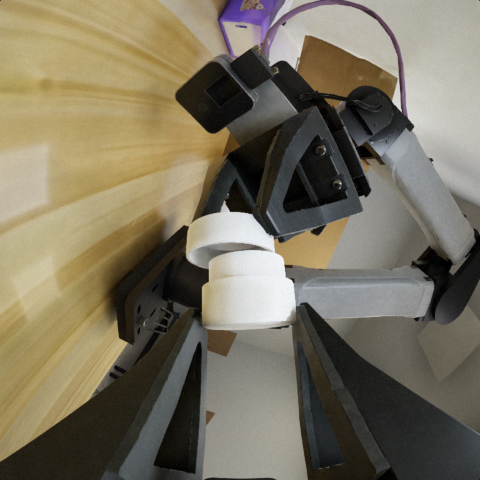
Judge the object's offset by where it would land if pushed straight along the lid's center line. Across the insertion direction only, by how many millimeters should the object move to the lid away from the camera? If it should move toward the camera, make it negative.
-3 mm
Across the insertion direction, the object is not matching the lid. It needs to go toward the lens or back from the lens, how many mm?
Toward the lens, 3 mm.
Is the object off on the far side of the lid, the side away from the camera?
Yes
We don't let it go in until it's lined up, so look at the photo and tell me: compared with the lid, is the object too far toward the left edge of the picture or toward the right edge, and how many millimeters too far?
Toward the right edge, 6 mm
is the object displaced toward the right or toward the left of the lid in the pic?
toward the right
